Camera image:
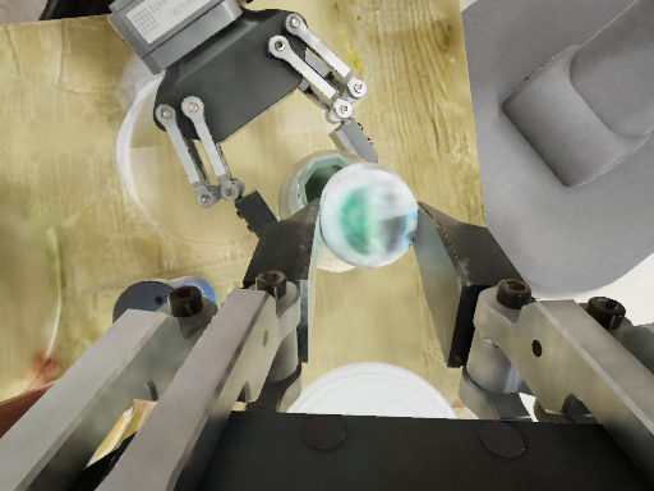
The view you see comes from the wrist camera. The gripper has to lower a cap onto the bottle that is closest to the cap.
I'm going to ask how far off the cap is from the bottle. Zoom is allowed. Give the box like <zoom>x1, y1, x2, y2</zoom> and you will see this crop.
<zoom>230, 130, 470, 370</zoom>
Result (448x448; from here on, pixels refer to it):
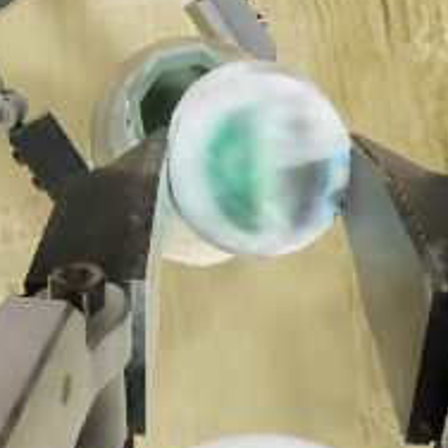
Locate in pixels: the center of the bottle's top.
x=188, y=103
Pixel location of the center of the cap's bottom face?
x=253, y=147
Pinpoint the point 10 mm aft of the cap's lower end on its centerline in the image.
x=257, y=163
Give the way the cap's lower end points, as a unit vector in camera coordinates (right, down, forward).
[0.02, -0.35, 0.93]
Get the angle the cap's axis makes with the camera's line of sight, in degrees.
16.2°
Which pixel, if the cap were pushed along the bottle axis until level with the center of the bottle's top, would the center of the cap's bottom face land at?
x=246, y=160
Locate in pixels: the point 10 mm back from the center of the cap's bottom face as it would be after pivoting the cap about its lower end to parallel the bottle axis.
x=257, y=138
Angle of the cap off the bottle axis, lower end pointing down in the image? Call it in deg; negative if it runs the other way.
-24.1
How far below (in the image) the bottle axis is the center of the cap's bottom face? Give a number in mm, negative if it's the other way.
11.4
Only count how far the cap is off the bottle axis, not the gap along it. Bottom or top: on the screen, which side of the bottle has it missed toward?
bottom
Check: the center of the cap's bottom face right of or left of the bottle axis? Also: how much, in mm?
Right, 11.5 mm
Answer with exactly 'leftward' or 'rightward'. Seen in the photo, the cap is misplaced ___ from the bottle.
rightward
